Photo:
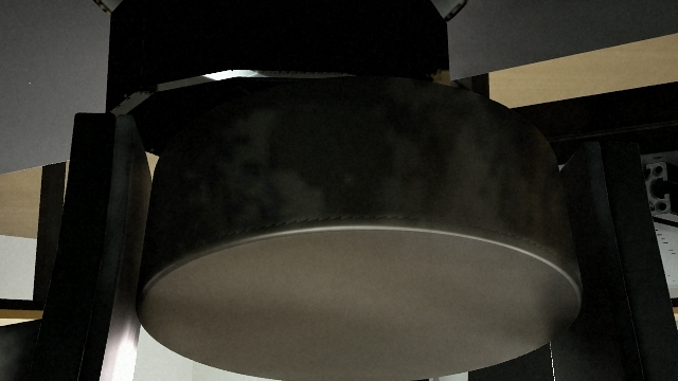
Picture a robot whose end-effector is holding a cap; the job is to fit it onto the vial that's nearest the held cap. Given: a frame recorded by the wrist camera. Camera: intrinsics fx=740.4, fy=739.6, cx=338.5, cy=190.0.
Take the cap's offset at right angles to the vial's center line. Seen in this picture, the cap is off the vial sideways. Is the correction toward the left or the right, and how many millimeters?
Toward the left, 10.2 mm
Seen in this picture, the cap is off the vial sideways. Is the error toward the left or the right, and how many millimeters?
Toward the right, 10.2 mm
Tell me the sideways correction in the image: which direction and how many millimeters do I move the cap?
Left, 10.2 mm
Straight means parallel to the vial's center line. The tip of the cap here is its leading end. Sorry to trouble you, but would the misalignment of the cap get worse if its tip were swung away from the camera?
Yes
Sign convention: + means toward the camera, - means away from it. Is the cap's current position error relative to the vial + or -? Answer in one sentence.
The error is +.
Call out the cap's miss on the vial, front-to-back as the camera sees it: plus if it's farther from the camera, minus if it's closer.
-2.5 mm
